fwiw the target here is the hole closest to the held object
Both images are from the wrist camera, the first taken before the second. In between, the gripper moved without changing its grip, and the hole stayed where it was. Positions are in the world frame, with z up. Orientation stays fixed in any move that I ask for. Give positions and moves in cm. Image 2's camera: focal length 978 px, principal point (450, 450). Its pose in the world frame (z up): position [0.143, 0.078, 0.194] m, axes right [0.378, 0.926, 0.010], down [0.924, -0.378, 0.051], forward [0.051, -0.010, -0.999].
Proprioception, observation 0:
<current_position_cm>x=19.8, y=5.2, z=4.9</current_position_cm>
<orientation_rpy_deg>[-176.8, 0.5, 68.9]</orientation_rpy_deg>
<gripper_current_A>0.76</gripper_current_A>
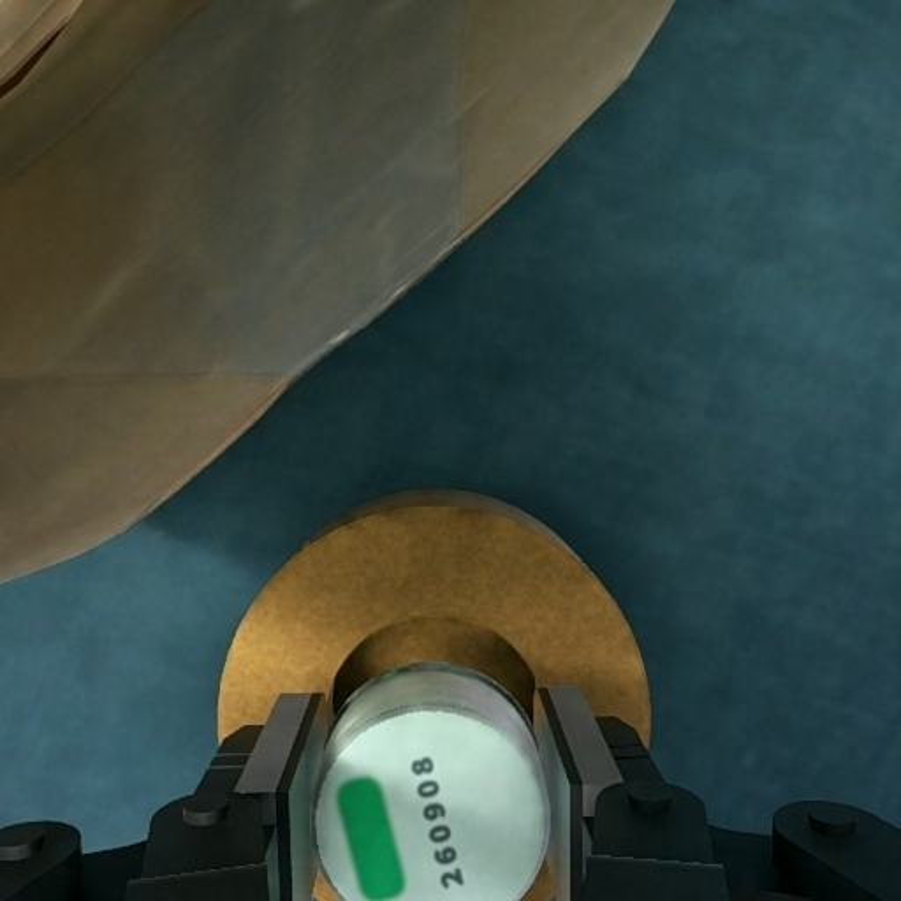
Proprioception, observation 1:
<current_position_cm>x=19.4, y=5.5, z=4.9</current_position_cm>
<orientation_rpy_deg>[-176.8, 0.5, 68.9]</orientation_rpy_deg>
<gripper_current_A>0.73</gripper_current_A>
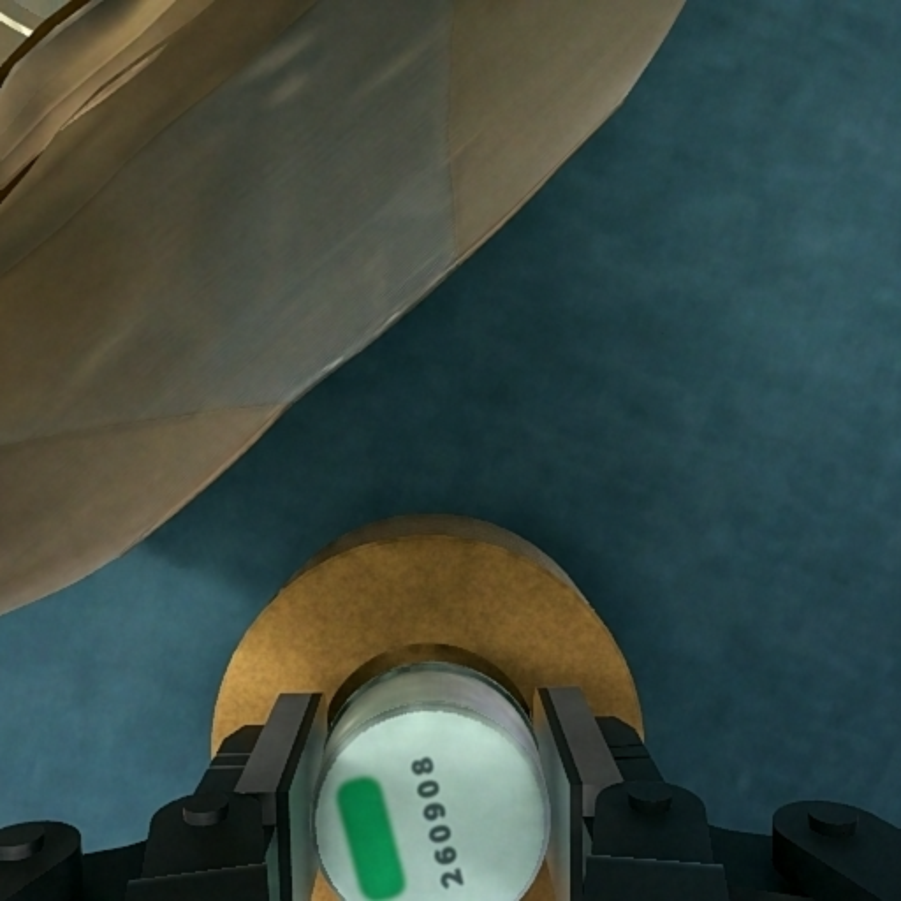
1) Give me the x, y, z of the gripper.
x=19.4, y=5.5, z=4.9
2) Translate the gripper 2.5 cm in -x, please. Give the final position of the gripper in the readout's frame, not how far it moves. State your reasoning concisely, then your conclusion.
Now at x=19.4, y=5.5, z=4.9
Move by x=-2.5, y=0.0, z=0.0
x: 19.4 - 2.5 = 16.9
y: 5.5 + 0.0 = 5.5
z: 4.9 + 0.0 = 4.9
Final answer: x=16.9, y=5.5, z=4.9
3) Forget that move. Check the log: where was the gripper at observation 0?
x=19.8, y=5.2, z=4.9
